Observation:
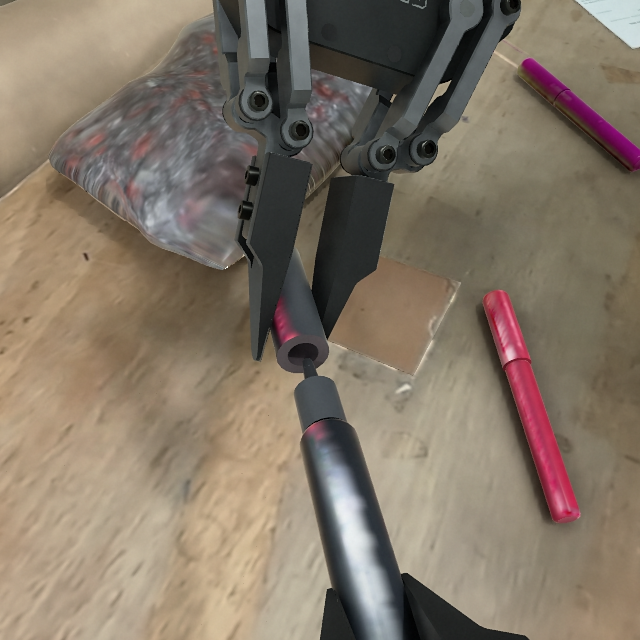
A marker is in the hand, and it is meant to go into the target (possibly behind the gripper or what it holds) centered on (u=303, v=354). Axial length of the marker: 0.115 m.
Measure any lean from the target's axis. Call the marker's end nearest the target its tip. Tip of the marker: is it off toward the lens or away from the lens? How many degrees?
Away from the lens, 3°
